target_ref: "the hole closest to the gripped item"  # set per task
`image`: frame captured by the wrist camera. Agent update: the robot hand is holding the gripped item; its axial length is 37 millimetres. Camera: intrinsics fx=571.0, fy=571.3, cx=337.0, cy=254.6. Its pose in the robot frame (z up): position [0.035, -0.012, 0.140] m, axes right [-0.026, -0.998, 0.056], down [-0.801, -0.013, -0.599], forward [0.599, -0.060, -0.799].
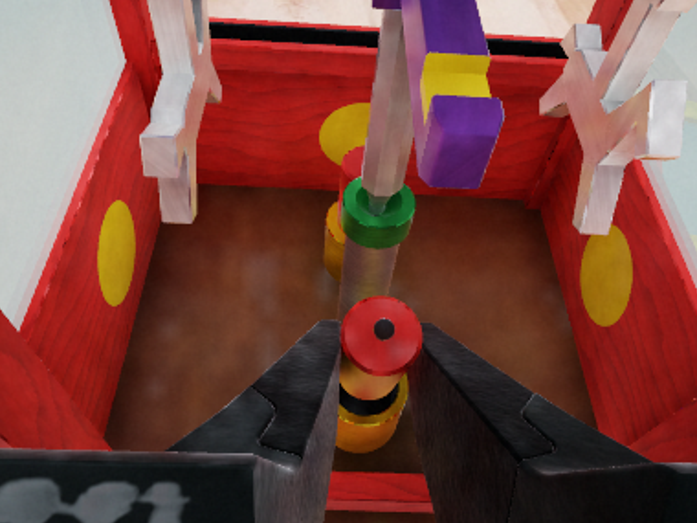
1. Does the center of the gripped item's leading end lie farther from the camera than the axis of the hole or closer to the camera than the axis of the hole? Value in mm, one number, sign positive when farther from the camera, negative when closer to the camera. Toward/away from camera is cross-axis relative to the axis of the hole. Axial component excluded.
1.5
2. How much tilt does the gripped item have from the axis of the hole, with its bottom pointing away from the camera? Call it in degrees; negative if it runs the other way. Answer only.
15
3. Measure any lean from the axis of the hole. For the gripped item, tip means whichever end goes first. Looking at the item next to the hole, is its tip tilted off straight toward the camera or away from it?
Its tip is tilted off away from the camera.
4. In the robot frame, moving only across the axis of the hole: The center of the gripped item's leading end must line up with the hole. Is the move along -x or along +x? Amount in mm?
1.5 mm -x
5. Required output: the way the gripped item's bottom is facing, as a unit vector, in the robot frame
[0.27, -0.03, -0.96]
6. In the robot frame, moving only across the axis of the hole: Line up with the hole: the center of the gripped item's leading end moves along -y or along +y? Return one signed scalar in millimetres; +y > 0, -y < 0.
0.4
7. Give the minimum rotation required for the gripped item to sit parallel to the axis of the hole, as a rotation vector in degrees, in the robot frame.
[2, 15, 0]
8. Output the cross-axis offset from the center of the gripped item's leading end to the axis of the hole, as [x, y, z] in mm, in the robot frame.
[-1.5, 0.4, 0.0]
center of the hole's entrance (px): (364, 382)
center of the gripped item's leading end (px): (367, 368)
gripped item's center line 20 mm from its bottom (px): (375, 349)
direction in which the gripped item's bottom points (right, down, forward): [-0.03, 0.37, 0.93]
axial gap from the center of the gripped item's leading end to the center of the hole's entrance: 4.3 mm
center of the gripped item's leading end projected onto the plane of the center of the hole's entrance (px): (365, 376)
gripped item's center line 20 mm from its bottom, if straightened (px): (377, 322)
